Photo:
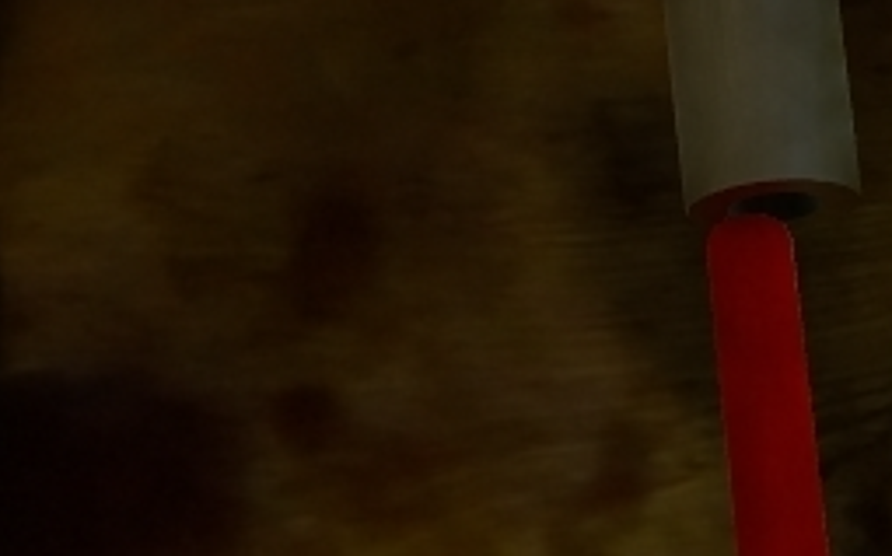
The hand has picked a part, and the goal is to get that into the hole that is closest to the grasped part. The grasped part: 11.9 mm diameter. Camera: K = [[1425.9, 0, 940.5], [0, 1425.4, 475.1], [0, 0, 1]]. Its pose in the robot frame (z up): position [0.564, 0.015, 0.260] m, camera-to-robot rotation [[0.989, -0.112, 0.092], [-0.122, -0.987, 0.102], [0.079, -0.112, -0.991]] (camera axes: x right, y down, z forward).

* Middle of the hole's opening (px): (774, 207)
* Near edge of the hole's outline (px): (773, 192)
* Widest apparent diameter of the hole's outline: 97 px
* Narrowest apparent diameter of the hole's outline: 29 px
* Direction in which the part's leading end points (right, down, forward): [-0.13, -0.95, 0.27]
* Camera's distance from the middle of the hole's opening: 20.8 cm
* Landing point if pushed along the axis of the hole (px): (745, 209)
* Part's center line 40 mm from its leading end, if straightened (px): (778, 504)
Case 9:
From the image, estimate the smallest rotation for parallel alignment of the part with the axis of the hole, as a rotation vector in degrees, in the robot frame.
[10, 0, 0]
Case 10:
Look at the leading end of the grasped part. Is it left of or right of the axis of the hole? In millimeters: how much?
Left, 4.1 mm
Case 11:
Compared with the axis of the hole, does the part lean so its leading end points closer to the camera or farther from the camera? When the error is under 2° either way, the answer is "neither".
Farther
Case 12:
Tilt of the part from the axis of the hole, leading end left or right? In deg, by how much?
0°
